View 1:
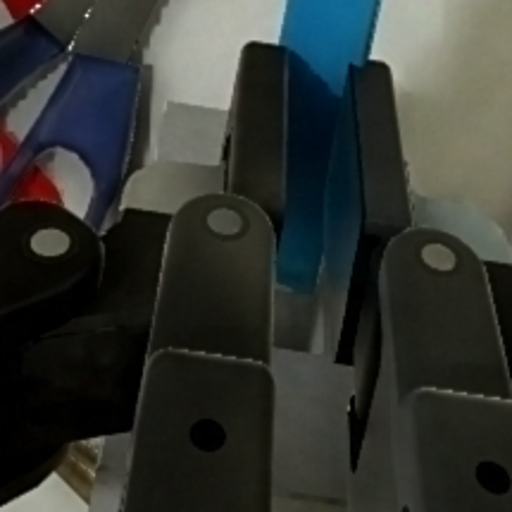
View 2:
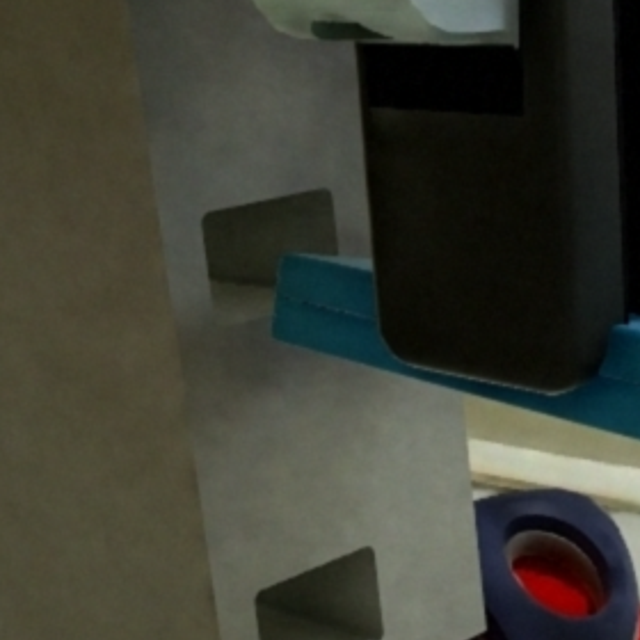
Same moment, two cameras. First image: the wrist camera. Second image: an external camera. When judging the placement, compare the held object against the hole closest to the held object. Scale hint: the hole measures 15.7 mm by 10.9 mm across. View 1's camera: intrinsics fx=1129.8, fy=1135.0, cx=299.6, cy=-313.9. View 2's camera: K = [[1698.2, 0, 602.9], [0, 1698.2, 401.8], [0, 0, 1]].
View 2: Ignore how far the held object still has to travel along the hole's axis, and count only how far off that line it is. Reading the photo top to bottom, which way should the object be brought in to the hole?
Toward the top
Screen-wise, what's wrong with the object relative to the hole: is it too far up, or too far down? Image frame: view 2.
It's too far down on the screen.
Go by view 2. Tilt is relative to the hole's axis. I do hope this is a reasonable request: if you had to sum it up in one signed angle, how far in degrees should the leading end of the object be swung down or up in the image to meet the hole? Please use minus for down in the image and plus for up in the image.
-3.8°
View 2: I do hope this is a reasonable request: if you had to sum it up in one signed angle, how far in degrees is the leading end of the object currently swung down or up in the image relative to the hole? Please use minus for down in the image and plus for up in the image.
+3.8°
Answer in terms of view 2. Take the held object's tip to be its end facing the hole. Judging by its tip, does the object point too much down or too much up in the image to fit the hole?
up
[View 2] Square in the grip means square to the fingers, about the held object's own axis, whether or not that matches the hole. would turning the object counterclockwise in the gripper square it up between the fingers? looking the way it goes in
yes
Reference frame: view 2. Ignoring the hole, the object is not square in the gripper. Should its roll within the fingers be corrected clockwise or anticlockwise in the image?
Anticlockwise
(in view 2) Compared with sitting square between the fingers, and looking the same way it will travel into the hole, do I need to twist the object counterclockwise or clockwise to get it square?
counterclockwise
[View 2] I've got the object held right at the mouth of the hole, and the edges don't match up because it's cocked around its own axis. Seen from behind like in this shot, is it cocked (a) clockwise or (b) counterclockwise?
a
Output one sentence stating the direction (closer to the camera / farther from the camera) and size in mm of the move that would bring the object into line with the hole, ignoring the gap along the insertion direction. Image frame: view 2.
Move it 1.4 mm closer to the camera.
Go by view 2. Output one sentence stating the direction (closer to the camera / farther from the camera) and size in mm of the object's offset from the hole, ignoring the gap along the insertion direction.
The object is 1.4 mm farther from the camera.
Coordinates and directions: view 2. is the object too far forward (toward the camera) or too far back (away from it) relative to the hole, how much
too far back, 1.4 mm
